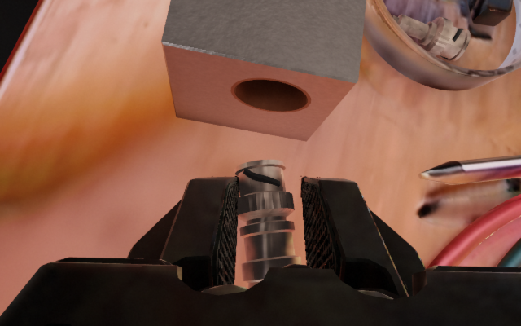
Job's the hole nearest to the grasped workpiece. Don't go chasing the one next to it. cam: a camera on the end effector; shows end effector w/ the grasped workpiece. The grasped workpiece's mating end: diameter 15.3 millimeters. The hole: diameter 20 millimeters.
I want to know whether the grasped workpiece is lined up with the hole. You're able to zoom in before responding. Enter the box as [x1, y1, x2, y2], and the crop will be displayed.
[100, 16, 410, 326]
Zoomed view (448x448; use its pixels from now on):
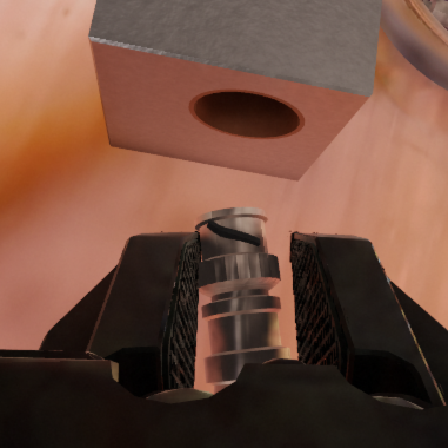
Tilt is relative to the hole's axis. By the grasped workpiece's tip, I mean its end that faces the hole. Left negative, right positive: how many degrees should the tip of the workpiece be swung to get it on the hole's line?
15°
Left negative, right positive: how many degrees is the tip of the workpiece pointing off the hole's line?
-15°
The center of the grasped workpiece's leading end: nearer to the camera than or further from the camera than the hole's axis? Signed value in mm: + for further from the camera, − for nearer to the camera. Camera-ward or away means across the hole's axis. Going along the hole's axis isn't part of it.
-1
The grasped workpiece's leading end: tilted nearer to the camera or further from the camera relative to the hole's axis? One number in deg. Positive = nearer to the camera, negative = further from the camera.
-1
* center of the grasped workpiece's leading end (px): [230, 217]
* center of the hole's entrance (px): [246, 116]
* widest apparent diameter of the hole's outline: 107 px
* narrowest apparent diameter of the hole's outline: 43 px
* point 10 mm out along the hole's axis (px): [238, 166]
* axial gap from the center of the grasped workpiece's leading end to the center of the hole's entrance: 20 mm
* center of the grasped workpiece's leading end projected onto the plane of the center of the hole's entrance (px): [246, 114]
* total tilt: 15 deg
